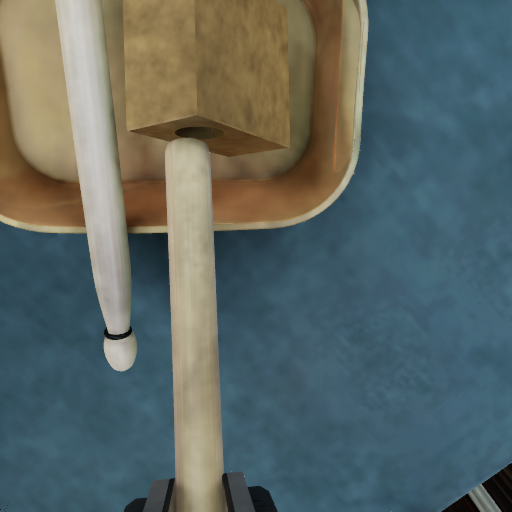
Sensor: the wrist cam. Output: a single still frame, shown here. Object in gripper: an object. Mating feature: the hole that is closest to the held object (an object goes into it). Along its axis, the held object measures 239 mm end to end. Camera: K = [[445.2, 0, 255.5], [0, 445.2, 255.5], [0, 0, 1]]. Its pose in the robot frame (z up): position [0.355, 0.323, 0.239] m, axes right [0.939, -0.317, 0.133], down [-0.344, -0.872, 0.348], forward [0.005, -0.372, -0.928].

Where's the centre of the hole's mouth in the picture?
(199, 133)

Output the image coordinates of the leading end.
(187, 142)

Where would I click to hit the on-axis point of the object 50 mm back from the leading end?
(191, 285)

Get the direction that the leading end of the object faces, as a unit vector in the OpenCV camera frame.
[-0.05, -0.99, 0.16]

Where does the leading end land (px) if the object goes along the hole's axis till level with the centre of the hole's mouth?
(186, 132)

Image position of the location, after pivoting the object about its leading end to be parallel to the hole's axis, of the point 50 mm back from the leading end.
(190, 285)

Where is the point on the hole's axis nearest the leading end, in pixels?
(200, 143)

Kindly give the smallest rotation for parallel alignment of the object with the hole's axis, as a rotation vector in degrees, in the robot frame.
[10, -4, 0]

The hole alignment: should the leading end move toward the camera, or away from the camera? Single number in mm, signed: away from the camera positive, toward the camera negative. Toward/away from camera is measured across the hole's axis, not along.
0.3

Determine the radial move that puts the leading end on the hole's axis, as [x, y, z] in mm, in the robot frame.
[4.2, -1.7, -0.3]

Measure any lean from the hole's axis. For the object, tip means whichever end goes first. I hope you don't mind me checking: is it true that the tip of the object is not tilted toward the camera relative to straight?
Yes

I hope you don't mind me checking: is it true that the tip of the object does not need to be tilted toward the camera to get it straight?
No

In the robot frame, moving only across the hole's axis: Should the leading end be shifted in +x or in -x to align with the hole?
+x

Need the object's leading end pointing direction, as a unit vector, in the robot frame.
[0.29, 0.82, -0.50]

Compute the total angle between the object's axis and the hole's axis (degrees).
10.8°
